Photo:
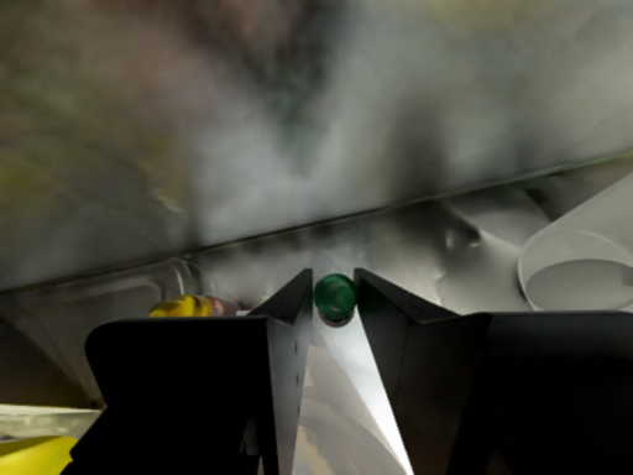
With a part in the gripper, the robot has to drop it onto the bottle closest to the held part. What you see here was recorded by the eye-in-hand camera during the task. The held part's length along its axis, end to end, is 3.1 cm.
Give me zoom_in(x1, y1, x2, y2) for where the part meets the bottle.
zoom_in(270, 240, 400, 370)
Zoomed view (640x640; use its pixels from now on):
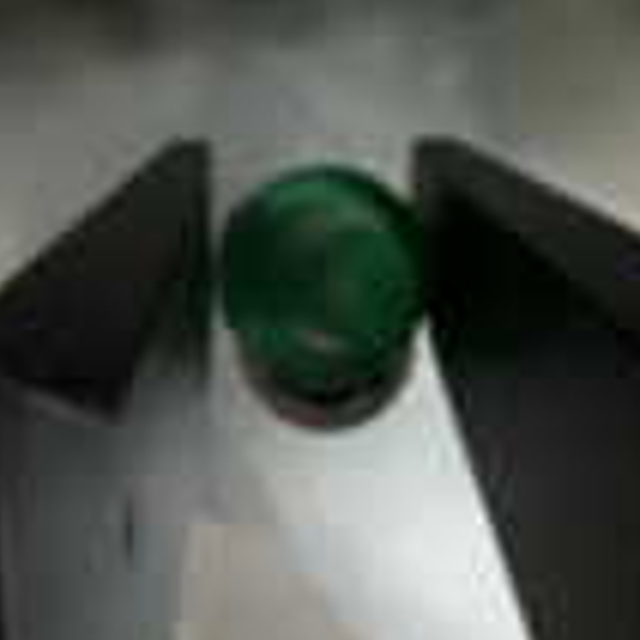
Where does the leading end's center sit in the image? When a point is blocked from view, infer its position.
(309, 267)
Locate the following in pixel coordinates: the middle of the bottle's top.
(325, 329)
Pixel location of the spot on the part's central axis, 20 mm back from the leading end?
(329, 275)
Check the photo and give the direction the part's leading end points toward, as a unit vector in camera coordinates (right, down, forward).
[-0.01, 0.22, 0.97]
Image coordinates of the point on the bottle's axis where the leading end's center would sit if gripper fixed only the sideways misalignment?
(323, 327)
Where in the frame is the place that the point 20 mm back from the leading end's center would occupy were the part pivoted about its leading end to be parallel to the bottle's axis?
(298, 246)
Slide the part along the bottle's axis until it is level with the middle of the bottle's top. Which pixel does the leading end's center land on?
(311, 272)
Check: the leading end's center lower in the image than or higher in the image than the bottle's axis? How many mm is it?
6 mm higher
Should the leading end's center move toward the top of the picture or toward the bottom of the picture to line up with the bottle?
Down
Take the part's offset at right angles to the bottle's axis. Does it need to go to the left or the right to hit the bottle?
right
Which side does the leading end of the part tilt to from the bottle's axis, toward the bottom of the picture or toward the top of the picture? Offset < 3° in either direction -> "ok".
Up
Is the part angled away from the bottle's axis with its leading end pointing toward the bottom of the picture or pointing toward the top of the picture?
Up
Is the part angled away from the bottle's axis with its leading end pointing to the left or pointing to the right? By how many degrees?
7° left
